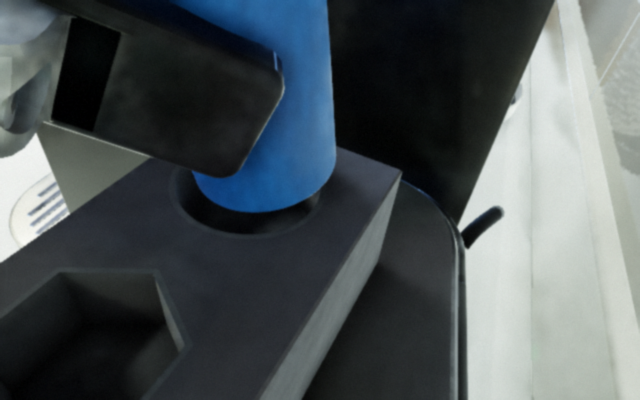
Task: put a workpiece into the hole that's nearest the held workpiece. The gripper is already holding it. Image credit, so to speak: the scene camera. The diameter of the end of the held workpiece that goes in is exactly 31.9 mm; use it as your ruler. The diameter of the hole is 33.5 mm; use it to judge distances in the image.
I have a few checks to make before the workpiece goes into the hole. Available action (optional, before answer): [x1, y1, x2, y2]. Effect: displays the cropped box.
[120, 0, 480, 360]
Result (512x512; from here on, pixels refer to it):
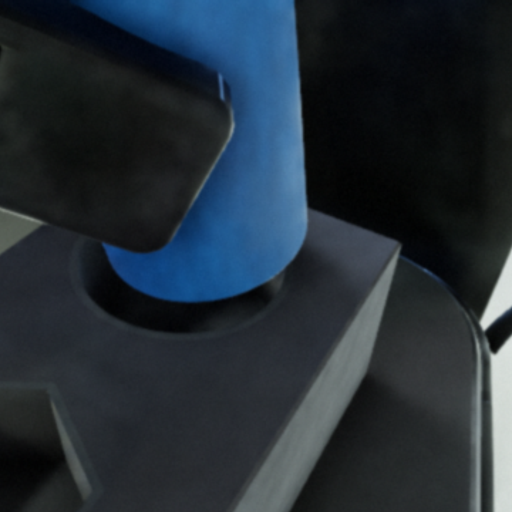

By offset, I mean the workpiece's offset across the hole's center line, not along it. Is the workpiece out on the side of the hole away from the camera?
No

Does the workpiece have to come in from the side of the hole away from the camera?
No

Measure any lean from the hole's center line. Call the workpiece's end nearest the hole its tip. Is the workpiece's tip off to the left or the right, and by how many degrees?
The right, 11°

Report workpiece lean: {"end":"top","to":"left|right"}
{"end":"top","to":"left"}

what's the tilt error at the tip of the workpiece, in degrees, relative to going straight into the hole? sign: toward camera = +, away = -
-3°

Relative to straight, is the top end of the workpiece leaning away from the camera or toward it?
It leans 3 degrees toward the camera.
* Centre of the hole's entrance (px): (183, 258)
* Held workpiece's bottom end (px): (207, 230)
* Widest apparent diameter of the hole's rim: 207 px
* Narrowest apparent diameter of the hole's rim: 133 px
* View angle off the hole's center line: 50 degrees
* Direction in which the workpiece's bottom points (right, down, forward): [0.09, 0.69, 0.72]
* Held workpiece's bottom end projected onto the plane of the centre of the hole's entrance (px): (207, 261)
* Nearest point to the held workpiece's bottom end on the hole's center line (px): (183, 227)
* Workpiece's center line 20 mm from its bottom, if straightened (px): (208, 112)
